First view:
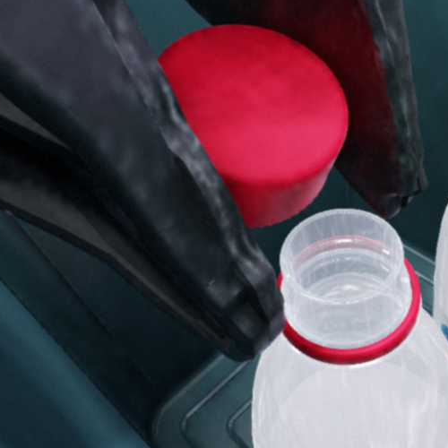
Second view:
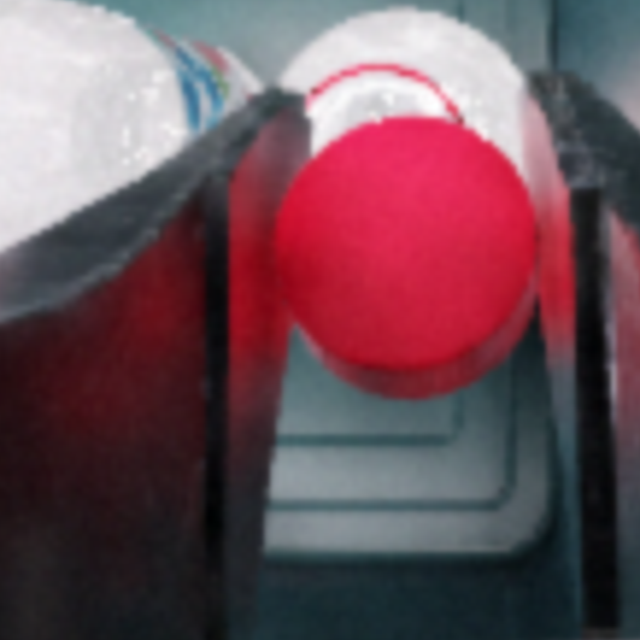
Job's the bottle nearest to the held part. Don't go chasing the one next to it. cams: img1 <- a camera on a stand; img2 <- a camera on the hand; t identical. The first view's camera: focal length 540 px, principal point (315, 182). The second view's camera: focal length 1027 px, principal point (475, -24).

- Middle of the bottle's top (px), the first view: (340, 252)
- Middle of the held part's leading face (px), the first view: (240, 144)
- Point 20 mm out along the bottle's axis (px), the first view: (332, 177)
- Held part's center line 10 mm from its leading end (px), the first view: (249, 108)
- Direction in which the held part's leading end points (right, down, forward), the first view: [-0.25, 0.50, 0.83]
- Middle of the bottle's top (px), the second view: (369, 159)
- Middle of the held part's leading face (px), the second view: (415, 268)
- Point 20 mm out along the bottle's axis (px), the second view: (355, 163)
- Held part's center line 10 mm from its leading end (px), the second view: (406, 240)
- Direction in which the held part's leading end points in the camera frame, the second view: [0.05, 0.57, 0.82]
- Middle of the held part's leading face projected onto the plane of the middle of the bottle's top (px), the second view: (424, 245)
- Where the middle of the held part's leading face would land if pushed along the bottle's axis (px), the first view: (266, 246)

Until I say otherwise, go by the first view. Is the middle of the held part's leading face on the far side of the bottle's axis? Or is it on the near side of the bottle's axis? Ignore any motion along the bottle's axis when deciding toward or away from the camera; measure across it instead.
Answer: Far side

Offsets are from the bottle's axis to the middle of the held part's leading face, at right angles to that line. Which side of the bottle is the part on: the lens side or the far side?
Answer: the far side

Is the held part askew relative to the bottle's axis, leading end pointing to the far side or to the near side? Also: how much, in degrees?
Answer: 20° to the far side

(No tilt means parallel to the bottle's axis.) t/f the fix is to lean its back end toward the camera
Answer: false

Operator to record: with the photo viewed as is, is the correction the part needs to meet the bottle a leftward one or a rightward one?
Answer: Rightward

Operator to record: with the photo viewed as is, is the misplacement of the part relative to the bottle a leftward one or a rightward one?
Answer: Leftward

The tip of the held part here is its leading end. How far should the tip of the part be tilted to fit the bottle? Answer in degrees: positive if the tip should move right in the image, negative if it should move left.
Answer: +18°

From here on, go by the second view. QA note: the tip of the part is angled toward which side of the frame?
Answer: Right
